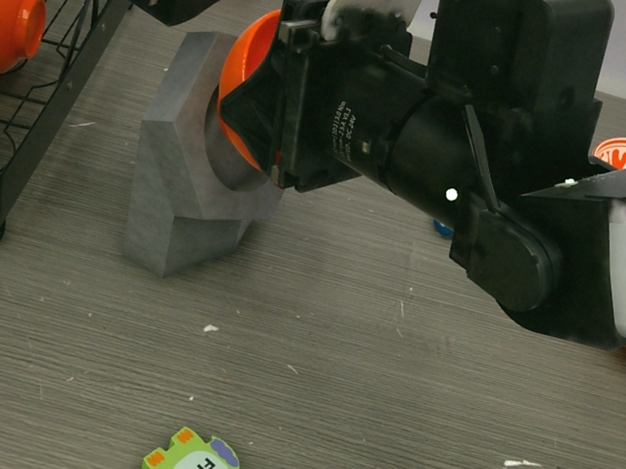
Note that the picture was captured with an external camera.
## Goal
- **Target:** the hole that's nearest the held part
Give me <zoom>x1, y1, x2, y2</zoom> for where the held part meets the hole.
<zoom>60, 0, 340, 280</zoom>
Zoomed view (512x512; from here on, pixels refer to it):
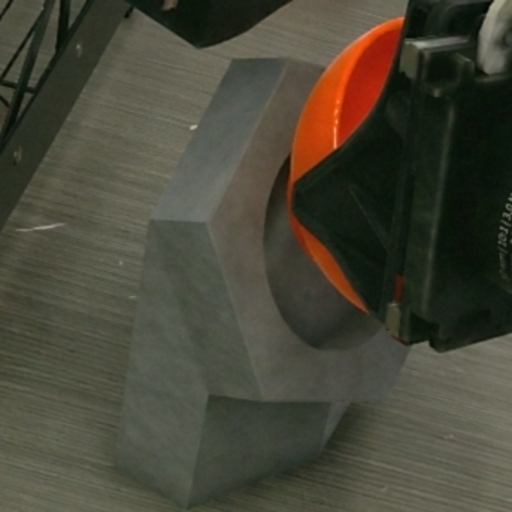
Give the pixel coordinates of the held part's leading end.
(332, 210)
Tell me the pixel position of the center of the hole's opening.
(341, 238)
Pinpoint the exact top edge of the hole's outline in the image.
(347, 123)
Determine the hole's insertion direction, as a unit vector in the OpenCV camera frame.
[-0.80, -0.11, 0.58]
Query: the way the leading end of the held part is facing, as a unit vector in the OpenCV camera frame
[-0.76, 0.12, 0.64]
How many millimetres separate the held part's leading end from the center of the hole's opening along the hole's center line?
6.2 mm
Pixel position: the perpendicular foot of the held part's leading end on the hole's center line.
(354, 239)
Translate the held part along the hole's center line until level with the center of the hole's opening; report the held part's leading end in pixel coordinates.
(320, 209)
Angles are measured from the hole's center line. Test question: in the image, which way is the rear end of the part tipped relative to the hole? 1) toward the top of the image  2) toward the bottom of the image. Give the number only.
1
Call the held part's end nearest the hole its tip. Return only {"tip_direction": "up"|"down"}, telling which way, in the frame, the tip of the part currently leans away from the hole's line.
{"tip_direction": "down"}
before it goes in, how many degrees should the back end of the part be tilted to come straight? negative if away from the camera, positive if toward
-3°
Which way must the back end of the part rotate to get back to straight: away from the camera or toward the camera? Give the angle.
Away from the camera, 3°
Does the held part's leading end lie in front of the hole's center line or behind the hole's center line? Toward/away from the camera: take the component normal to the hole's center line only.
in front
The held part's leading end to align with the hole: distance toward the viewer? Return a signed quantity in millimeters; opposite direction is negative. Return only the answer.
-13.0
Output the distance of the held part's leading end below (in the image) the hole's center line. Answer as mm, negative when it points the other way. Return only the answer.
-10.3
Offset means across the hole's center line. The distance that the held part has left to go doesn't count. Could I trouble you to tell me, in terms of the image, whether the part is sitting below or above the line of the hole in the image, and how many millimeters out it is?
Above, 10.3 mm
